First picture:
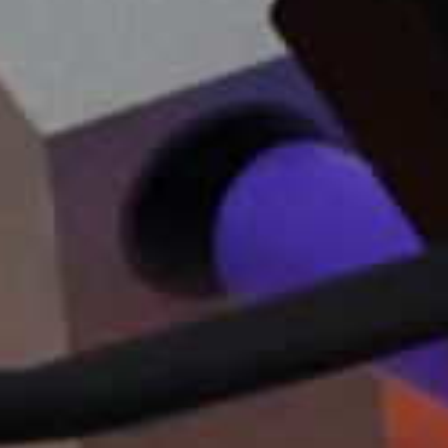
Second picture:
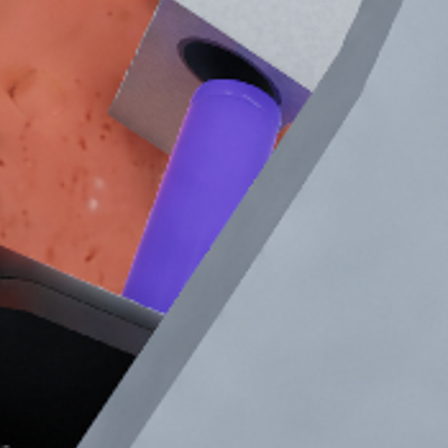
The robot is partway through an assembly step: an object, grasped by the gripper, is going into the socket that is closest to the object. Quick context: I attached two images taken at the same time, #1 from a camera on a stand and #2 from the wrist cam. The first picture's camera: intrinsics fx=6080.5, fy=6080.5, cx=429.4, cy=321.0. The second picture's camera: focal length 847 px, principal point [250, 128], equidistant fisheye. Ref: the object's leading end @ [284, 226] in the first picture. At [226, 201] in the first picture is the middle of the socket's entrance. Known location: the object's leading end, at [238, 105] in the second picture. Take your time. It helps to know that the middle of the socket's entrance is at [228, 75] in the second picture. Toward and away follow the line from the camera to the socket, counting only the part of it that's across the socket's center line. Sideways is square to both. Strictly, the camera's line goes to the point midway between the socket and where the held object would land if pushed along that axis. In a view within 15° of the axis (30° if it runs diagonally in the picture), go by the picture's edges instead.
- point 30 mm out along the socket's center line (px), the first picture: [363, 371]
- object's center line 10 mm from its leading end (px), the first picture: [342, 254]
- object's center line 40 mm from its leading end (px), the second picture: [178, 288]
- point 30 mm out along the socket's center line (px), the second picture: [146, 205]
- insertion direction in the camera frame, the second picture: [0.49, -0.80, 0.35]
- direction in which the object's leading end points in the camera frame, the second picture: [0.25, -0.80, 0.54]
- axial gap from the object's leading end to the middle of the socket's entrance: 2.7 mm
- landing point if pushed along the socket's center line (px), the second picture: [244, 94]
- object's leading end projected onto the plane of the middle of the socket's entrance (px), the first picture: [273, 212]

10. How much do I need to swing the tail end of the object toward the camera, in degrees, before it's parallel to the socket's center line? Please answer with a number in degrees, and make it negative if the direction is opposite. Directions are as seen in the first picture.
-9

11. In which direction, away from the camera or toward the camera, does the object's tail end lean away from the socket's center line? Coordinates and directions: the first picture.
toward

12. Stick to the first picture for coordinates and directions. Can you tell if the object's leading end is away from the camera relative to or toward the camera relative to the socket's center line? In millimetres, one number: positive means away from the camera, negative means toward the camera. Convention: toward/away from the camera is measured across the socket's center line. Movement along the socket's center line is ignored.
5.1

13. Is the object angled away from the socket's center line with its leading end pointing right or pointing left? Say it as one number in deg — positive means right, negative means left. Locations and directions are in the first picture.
-16

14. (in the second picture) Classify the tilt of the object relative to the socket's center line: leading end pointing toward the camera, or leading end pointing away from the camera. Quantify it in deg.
away, 14°

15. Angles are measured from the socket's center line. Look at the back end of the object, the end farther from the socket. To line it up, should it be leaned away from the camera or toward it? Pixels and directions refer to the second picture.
Away
